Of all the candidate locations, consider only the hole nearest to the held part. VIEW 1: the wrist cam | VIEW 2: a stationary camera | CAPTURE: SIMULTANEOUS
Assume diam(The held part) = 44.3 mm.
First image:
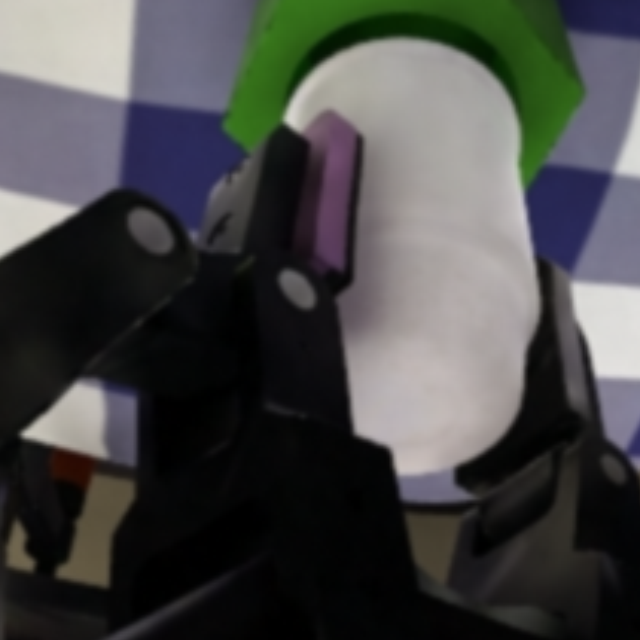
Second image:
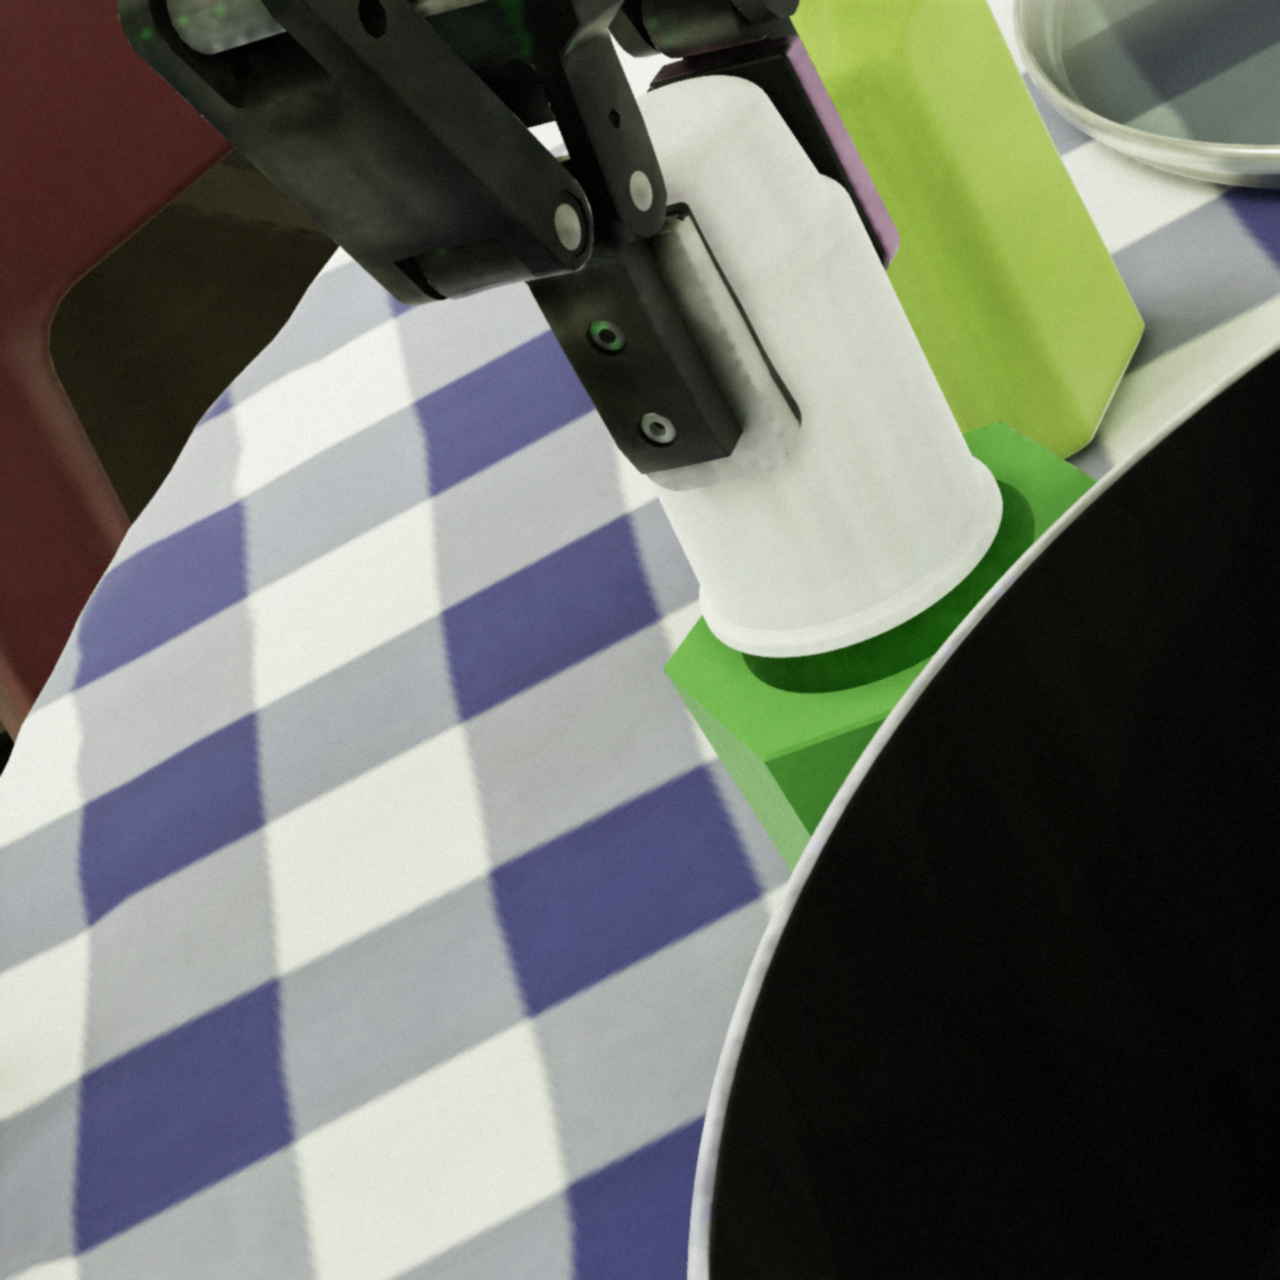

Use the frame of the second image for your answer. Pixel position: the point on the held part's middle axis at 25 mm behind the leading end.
x=783, y=411
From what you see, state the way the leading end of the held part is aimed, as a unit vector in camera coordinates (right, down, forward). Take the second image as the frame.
[0.40, 0.77, 0.50]
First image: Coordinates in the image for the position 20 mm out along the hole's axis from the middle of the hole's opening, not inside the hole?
x=403, y=178
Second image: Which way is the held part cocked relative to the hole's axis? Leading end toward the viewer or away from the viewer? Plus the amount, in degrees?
0 degrees
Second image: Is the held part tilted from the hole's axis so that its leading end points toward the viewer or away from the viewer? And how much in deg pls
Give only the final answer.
0 degrees
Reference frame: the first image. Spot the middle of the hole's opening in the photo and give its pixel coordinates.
x=402, y=115
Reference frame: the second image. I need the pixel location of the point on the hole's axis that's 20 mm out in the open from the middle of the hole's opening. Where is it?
x=822, y=472
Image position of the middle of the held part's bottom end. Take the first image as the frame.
x=400, y=142
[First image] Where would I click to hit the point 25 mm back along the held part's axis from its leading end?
x=401, y=219
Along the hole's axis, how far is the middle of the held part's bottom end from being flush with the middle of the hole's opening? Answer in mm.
6 mm
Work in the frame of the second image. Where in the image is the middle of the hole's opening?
x=885, y=581
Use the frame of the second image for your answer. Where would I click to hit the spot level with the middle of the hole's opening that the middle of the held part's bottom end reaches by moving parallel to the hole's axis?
x=871, y=589
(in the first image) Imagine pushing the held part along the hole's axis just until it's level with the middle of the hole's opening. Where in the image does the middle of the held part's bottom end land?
x=400, y=124
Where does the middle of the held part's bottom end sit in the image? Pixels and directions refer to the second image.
x=852, y=556
